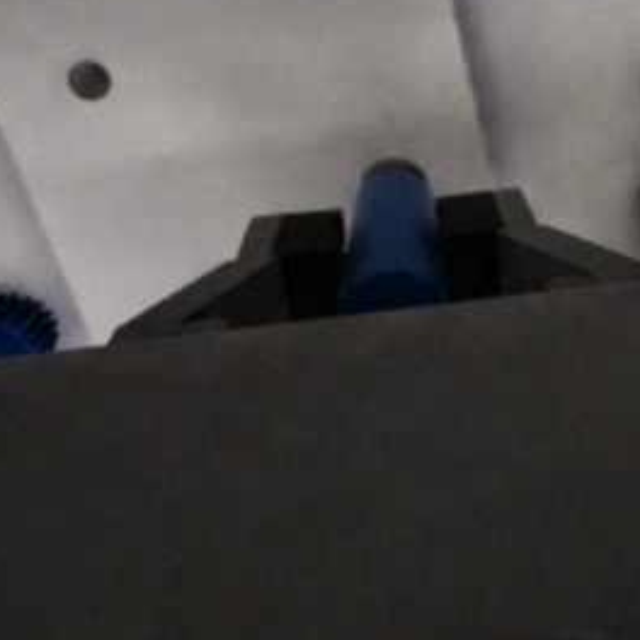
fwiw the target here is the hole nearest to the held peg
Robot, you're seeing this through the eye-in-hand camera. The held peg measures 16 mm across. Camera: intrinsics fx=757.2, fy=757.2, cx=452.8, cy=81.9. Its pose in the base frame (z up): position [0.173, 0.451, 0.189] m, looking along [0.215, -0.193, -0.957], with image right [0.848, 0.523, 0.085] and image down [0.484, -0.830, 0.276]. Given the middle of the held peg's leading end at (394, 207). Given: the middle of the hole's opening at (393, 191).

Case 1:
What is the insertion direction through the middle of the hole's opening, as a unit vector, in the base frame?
[0.00, 0.00, -1.00]
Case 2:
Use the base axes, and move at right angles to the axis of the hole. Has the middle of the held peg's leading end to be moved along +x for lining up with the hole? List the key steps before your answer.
Move right ≈ -0.1 mm, along [0.85, 0.53, 0.00]
Move to the far side ≈ 10.0 mm, along [0.53, -0.85, 0.00]
x: -0.1 × 0.85 + 10.0 × 0.53 = 5.2 mm
Answer: Yes
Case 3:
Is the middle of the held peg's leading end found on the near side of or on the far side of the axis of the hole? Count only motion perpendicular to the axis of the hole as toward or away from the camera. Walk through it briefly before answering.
Leading end at (394, 207), hole at (393, 191)
Gap along the axis ≈ 29.9 mm
Pushed straight in, it lands at (393, 152)
Its miss has a component of 38.8 px to the near side
Scale that way ≈ 3.89 px/mm
Offset = 38.8 / 3.89 = 10.0 mm
Answer: Near side
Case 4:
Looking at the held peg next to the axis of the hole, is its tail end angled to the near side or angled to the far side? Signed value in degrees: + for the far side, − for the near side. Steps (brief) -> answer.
Leading end at (394, 207)
30 mm back along its center line: (394, 270)
If it were straight, that would be at (396, 288)
The difference has a component of 17.9 px to the near side
At about 5.55 px/mm, that's 17.9 / 5.55 = 3.2 mm
Its tail end leans asin(3.2 / 30) = 6° that way, so its leading end points to the far side
Answer: -6
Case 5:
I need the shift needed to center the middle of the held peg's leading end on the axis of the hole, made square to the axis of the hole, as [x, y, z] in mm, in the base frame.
[5.1, -8.6, 0.0]
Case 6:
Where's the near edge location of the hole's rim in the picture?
(392, 158)
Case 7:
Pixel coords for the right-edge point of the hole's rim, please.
(428, 190)
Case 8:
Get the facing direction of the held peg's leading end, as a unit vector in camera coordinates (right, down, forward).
[-0.07, -0.17, 0.98]
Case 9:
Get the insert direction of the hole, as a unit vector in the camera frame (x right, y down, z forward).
[-0.09, -0.28, 0.96]
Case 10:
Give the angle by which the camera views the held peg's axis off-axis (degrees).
19°
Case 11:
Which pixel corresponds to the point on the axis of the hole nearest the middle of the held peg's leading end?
(394, 252)
